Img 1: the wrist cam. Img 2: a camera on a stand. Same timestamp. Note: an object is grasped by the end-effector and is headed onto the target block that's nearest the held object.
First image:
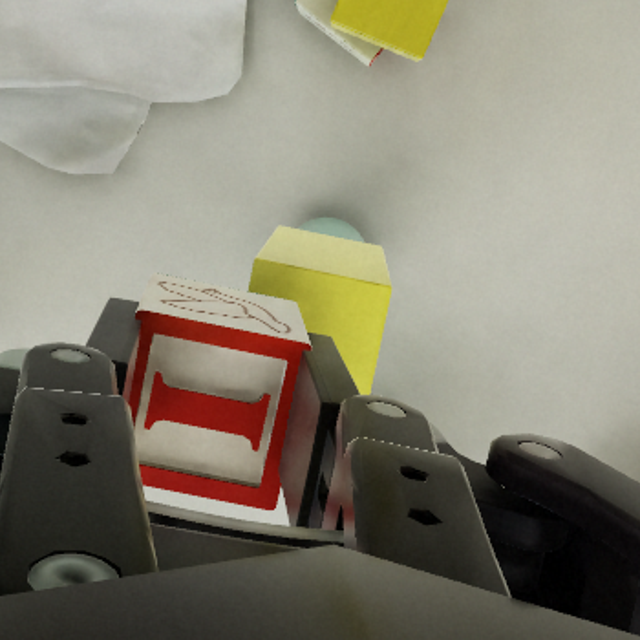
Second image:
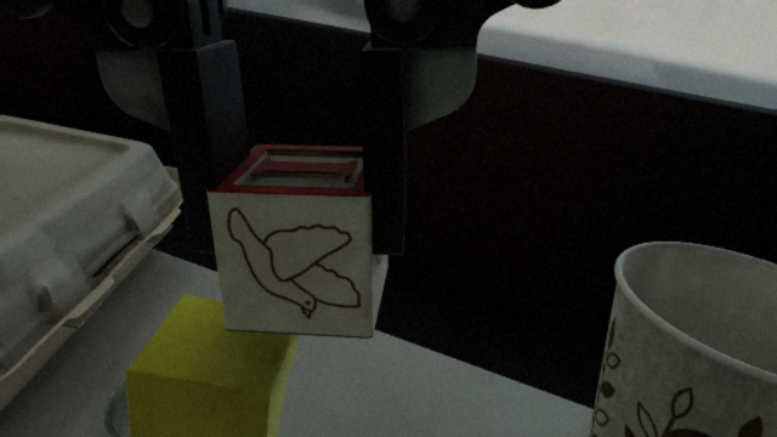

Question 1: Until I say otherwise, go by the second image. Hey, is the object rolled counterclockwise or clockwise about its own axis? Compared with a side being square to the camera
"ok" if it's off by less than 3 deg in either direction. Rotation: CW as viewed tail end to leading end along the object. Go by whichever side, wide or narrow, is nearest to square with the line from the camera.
Clockwise
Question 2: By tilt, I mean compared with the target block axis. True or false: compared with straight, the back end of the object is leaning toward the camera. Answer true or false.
false
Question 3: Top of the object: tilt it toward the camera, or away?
Toward
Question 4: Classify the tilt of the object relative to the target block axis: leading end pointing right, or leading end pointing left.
Right
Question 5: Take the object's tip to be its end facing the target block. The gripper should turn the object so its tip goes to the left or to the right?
So the tip goes to the left.
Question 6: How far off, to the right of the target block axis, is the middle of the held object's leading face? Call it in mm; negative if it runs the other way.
19
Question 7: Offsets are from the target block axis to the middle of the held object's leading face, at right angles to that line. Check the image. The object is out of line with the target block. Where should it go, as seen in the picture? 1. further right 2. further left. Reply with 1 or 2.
2
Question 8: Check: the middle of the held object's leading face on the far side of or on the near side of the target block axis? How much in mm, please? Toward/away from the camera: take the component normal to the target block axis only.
Far side, 1 mm
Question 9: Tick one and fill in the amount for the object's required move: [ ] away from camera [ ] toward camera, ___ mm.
Toward camera, 1 mm
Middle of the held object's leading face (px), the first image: (209, 358)
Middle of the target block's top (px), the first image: (309, 339)
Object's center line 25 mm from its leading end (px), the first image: (207, 401)
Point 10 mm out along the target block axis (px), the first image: (307, 352)
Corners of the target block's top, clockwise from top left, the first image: (253, 257), (394, 286), (364, 422), (227, 391)
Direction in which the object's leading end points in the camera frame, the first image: [0.01, -0.13, 0.99]
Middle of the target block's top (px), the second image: (221, 338)
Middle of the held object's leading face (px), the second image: (314, 296)
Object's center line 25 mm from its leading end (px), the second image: (307, 189)
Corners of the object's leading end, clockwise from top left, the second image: (267, 261), (388, 267), (372, 339), (224, 331)
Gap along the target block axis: 11 mm
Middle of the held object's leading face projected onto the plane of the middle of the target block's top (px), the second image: (310, 338)
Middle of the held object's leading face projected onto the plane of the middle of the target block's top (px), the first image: (217, 343)
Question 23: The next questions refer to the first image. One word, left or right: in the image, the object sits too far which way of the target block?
left
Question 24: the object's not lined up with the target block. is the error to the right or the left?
to the left
